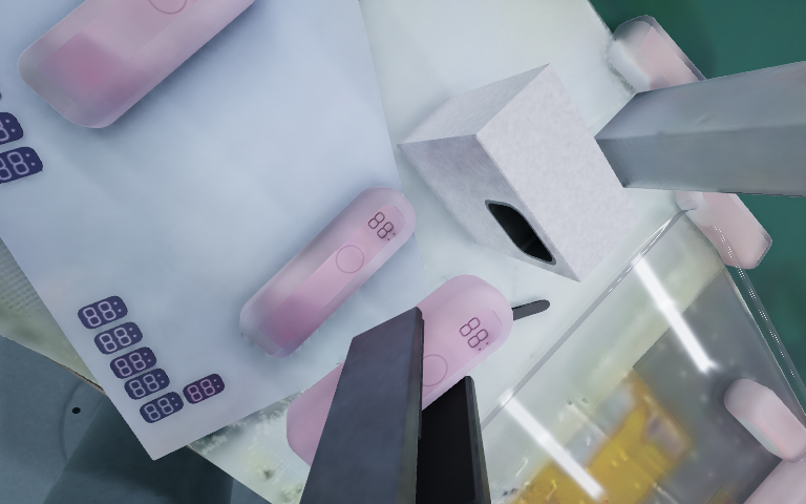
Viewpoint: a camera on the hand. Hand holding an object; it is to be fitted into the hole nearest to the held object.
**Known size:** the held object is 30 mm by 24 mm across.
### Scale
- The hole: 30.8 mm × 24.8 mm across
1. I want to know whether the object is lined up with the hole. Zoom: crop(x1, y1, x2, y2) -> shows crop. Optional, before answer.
crop(230, 74, 660, 504)
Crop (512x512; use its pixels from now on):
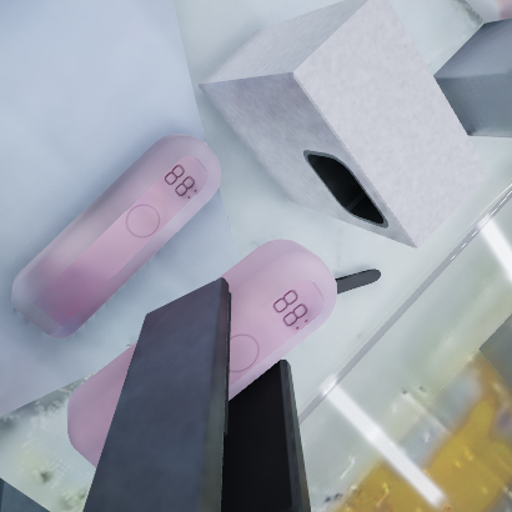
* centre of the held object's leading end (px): [319, 261]
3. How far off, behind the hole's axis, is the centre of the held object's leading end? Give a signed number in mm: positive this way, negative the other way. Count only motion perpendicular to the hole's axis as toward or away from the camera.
+2
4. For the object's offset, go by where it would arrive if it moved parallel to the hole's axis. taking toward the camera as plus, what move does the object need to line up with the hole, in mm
+2 mm
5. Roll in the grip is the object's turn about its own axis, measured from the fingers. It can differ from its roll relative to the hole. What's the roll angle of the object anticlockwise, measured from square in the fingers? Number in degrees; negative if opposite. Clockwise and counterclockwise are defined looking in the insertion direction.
0
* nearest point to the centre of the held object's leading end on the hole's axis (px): [296, 237]
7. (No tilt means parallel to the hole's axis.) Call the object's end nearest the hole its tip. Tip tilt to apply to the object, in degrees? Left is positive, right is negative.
+7°
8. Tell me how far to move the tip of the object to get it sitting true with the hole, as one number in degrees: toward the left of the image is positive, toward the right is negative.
7°
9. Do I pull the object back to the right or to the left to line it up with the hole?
left
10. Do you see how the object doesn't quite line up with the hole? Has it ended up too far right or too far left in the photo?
It's ended up too far right.
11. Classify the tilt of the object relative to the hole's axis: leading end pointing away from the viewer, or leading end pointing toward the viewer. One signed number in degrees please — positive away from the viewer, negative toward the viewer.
0
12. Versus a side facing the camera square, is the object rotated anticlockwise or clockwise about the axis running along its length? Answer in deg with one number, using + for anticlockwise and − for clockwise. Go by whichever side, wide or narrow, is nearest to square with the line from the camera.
-34
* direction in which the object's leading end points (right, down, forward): [0.79, -0.61, 0.07]
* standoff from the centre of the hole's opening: 24 mm
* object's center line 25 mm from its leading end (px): [261, 307]
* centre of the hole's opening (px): [344, 188]
